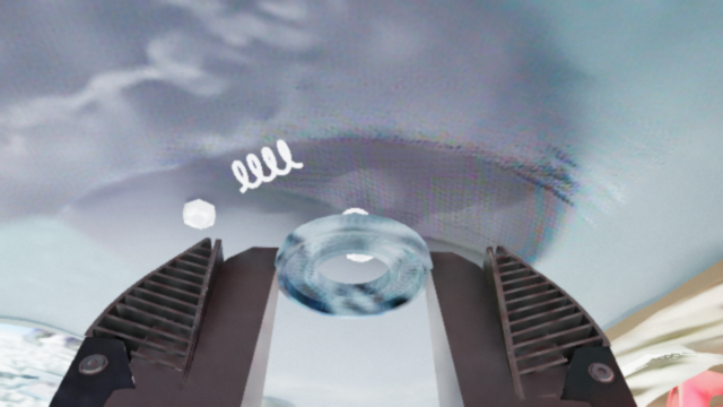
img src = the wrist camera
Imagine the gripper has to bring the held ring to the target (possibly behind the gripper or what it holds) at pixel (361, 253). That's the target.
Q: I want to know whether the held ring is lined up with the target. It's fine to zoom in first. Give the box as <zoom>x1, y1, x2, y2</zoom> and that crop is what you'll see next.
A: <zoom>250, 150, 460, 360</zoom>
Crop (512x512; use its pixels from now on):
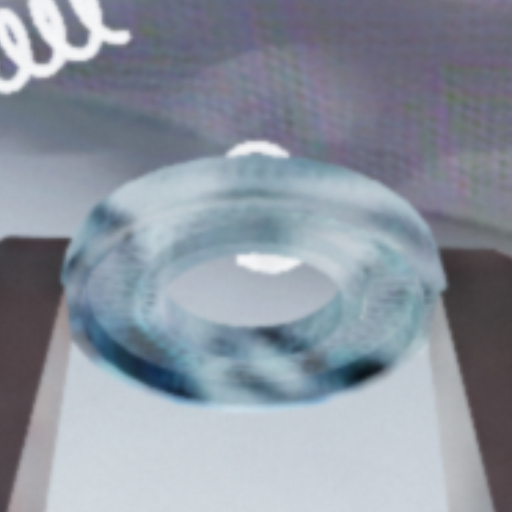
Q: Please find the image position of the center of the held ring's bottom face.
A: (252, 276)
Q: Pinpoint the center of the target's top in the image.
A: (273, 253)
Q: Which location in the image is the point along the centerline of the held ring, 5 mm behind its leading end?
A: (252, 309)
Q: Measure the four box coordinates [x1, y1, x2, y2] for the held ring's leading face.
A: [64, 154, 439, 374]
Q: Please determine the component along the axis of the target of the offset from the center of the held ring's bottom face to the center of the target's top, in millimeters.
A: 4.8 mm
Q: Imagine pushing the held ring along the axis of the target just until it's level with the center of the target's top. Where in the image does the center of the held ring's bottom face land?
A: (251, 245)
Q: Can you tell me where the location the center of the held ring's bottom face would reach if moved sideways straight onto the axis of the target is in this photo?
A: (274, 283)
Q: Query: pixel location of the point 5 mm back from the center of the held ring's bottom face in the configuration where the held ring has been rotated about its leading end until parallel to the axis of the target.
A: (253, 309)
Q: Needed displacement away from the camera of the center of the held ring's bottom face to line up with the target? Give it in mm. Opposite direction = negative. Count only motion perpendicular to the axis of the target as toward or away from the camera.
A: 1.7
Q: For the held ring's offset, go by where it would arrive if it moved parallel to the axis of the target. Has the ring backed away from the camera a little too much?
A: No
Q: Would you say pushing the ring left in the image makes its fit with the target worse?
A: Yes
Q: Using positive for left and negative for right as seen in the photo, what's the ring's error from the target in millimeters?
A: +2.7 mm
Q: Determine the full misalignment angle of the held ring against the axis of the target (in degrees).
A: 1°
